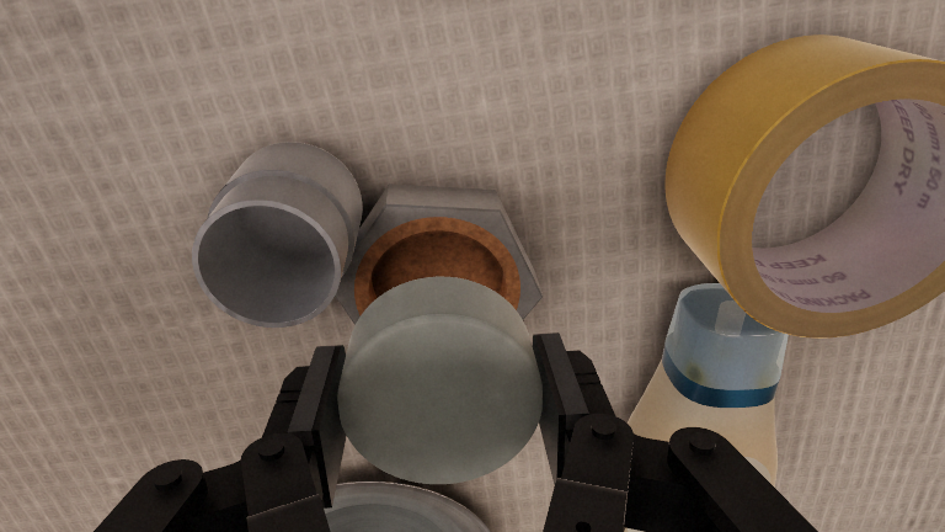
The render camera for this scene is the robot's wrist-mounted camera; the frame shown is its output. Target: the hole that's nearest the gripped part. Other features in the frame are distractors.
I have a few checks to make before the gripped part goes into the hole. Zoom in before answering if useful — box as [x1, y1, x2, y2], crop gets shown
[160, 60, 620, 520]
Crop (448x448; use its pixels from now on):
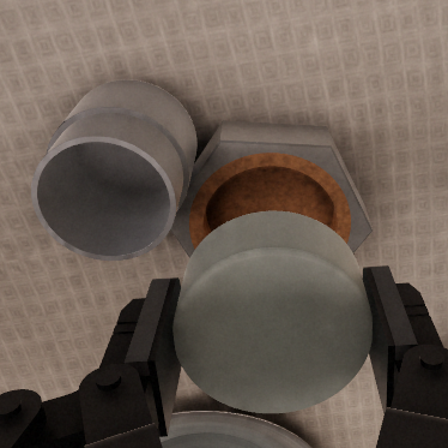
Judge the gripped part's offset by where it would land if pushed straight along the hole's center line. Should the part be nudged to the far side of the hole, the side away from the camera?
Yes
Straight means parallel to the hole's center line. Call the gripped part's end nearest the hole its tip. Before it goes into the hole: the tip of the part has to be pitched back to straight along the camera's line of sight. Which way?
Toward the lens
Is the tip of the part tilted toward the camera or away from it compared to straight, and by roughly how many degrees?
Away from the camera, 4°
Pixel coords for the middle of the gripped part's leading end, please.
(273, 291)
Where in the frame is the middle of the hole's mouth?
(270, 227)
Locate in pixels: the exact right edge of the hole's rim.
(337, 225)
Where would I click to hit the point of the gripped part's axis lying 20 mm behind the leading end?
(273, 333)
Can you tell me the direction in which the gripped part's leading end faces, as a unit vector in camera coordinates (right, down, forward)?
[-0.06, -0.41, 0.91]
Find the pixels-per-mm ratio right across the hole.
2.5
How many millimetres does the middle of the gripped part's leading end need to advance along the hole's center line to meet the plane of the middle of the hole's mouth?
64.1 mm
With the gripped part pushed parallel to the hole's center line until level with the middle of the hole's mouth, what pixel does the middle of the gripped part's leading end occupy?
(270, 189)
